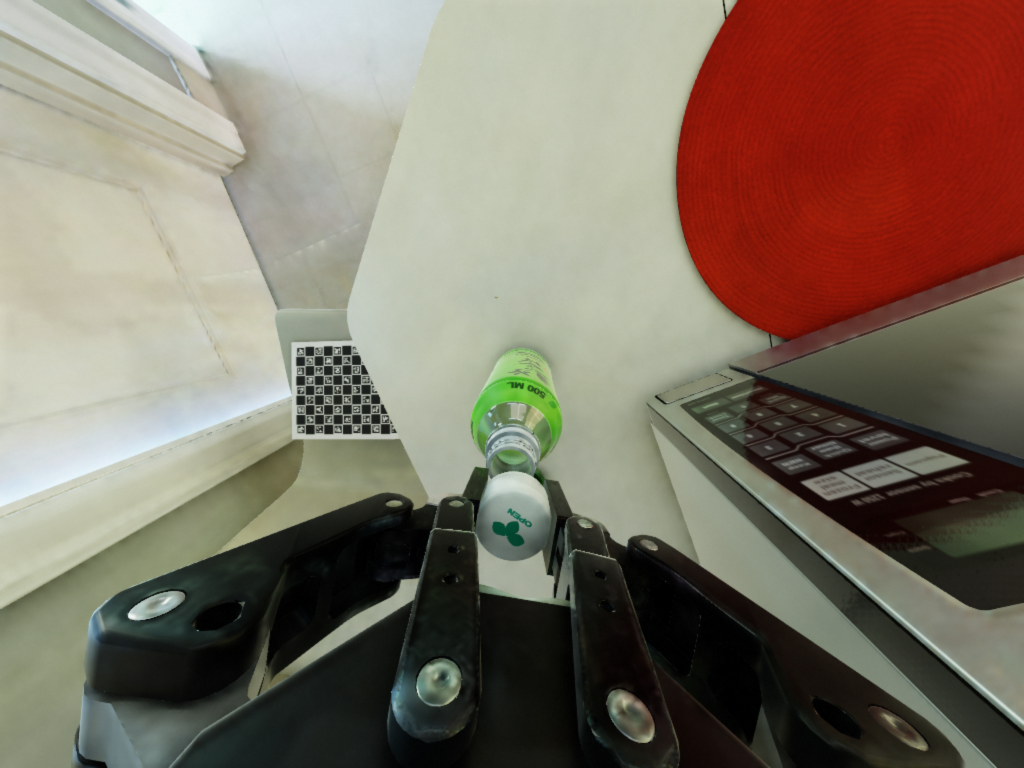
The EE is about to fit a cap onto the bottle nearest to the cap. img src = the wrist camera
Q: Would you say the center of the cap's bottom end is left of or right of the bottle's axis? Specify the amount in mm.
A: Right, 3.2 mm

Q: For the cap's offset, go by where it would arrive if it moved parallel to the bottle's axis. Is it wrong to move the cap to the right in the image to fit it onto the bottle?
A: Yes

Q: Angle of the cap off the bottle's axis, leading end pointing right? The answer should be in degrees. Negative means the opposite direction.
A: -1.4

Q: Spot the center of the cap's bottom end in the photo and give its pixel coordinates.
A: [514, 503]

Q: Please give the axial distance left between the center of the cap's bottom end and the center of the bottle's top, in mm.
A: 26.7 mm

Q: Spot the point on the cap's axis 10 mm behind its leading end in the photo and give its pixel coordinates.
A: [513, 516]

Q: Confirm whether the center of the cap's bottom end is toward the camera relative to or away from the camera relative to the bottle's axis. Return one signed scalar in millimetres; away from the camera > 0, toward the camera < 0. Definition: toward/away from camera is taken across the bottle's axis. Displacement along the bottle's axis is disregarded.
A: +0.6

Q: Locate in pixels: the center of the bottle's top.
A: [510, 468]

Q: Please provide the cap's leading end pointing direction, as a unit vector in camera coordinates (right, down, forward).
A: [0.02, -0.12, 0.99]

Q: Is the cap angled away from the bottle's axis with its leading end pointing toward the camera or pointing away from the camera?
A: Away

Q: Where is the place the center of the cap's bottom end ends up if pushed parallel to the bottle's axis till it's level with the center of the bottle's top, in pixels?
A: [516, 469]

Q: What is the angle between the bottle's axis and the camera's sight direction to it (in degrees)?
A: 31.4°
